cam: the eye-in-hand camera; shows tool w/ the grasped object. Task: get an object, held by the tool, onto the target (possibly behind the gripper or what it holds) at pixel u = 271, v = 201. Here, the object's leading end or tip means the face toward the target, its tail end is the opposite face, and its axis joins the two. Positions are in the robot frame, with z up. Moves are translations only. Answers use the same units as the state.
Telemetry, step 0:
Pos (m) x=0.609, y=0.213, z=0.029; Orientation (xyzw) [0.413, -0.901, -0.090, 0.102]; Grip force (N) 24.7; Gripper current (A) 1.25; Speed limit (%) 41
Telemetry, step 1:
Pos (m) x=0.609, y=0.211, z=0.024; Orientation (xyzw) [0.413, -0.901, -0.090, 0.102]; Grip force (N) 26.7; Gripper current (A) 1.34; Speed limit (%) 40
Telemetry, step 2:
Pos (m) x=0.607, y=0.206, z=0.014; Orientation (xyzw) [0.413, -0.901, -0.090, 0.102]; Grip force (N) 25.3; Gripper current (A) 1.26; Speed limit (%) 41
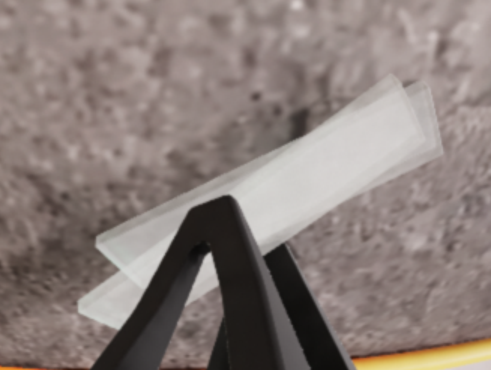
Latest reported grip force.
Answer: 25.3 N
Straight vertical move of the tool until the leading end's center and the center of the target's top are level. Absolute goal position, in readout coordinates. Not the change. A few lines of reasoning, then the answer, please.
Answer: Now at x=0.607, y=0.206, z=0.014
Move by x=0.000, y=0.000, z=-0.008
x: 0.607 + 0.000 = 0.607
y: 0.206 + 0.000 = 0.206
z: 0.014 - 0.008 = 0.006
Final answer: x=0.607, y=0.206, z=0.006
